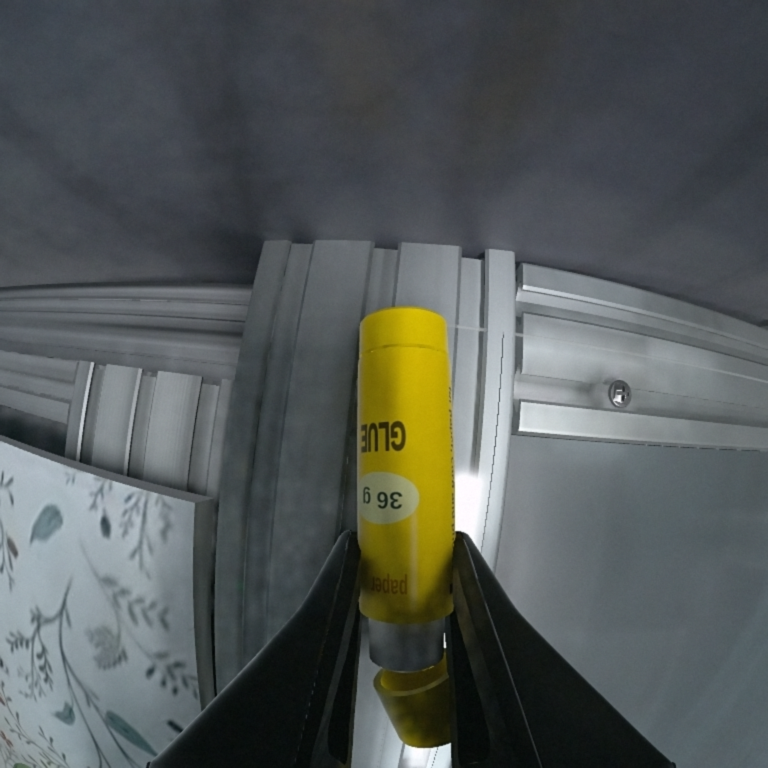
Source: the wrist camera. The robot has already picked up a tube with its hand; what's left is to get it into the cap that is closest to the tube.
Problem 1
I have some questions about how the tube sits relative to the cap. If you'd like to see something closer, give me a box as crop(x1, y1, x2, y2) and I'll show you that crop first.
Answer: crop(170, 408, 530, 768)
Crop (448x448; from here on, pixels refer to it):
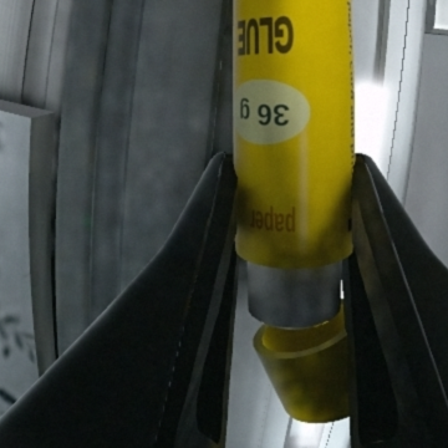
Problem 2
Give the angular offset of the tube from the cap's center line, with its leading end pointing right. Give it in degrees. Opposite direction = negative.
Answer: -19
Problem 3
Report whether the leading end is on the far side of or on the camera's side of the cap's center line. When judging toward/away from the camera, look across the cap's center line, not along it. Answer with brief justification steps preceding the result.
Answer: Leading end at [294, 310], cap at [306, 326]
Gap along the axis ≈ 7.9 mm
Pushed straight in, it lands at [306, 337]
Its miss has a component of 11.0 px towards the camera
Scale that way ≈ 2.06 px/mm
Offset = 11.0 / 2.06 = 5.3 mm
Answer: camera's side
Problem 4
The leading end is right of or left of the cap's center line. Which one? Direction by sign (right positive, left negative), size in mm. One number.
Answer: -1.0
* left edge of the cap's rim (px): [262, 341]
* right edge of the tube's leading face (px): [339, 306]
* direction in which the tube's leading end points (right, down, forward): [0.01, 0.97, -0.24]
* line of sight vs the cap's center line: 61°
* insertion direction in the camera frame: [0.34, 0.92, -0.22]
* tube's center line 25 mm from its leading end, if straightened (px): [254, 212]
